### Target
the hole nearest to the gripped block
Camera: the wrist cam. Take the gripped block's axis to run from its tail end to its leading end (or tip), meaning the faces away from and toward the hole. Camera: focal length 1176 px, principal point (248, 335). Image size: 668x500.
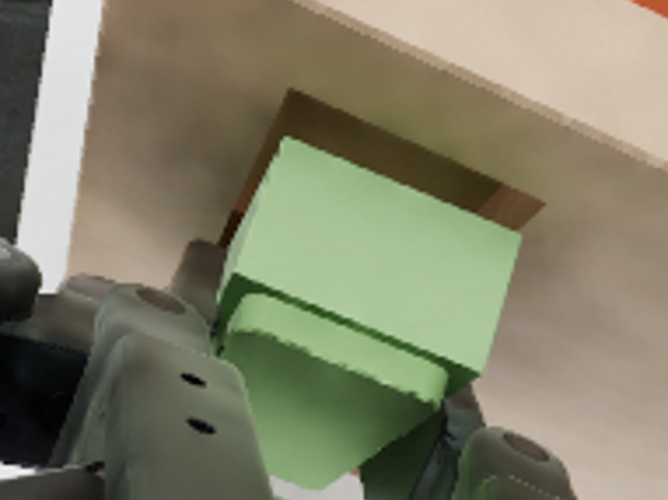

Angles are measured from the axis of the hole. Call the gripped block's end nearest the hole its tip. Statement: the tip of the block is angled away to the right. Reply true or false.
false
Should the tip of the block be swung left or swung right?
It should be swung right.
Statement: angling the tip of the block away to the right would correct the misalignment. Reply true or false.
true
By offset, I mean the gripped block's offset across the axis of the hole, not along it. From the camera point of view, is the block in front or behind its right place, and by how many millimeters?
Behind, 6 mm
